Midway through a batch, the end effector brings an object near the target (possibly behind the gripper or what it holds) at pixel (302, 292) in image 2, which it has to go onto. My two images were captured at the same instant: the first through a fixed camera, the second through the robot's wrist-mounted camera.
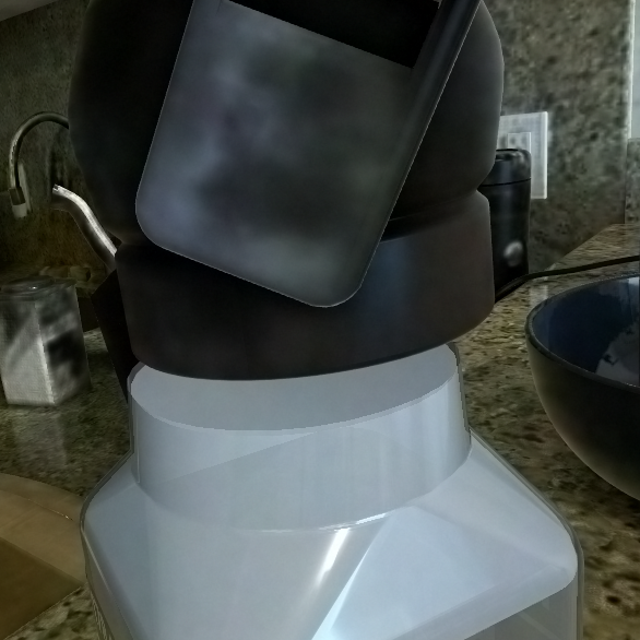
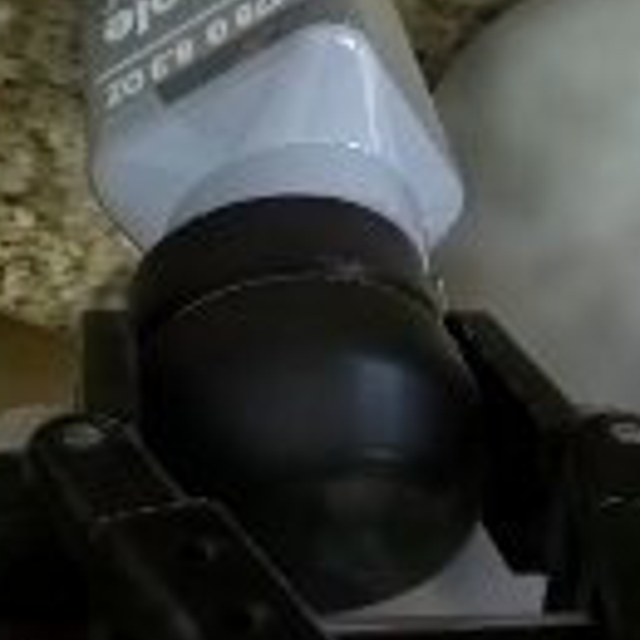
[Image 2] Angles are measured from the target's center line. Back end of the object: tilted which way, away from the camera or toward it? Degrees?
Away from the camera, 2°
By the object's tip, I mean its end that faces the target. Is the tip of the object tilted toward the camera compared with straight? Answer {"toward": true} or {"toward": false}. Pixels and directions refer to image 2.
{"toward": true}
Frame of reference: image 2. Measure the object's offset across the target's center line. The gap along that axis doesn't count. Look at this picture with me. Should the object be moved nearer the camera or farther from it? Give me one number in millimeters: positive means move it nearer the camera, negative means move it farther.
-3.5 mm
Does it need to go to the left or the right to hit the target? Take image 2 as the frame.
right
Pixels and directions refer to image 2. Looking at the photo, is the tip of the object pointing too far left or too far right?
It's pointing too far right.
